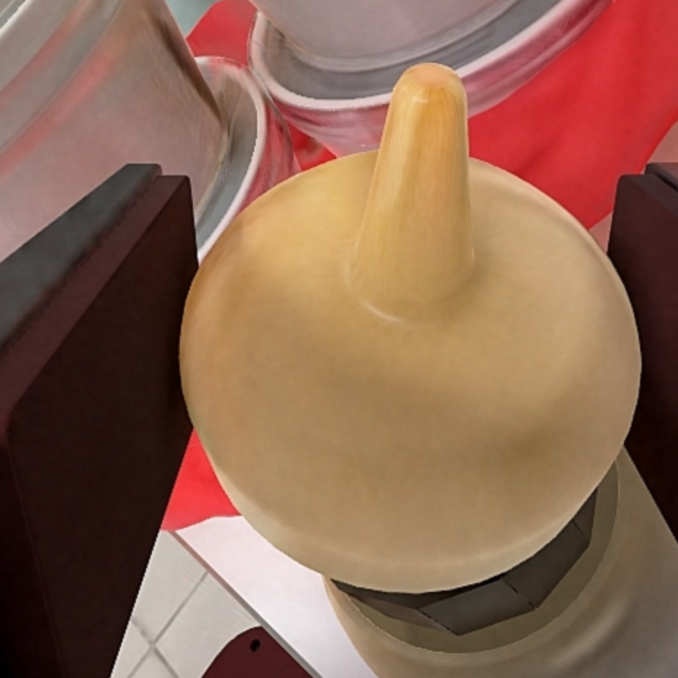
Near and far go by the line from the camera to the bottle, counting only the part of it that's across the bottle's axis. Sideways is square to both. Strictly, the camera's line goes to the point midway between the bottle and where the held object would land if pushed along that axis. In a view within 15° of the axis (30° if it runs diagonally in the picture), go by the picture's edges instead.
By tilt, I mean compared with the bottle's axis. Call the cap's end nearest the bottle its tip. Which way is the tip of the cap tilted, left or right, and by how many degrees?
Left, 18 degrees
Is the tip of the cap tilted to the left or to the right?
The tip is tilted to the left.
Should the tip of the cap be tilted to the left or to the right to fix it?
The tip should be tilted to the right.
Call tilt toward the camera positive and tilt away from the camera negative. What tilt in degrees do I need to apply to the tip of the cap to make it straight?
+19°
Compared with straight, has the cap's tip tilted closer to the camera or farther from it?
Farther from the camera.
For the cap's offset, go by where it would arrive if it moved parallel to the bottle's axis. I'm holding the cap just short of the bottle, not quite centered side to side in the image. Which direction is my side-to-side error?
Rightward.
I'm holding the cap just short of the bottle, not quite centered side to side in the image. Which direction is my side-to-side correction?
Leftward.
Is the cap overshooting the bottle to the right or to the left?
right
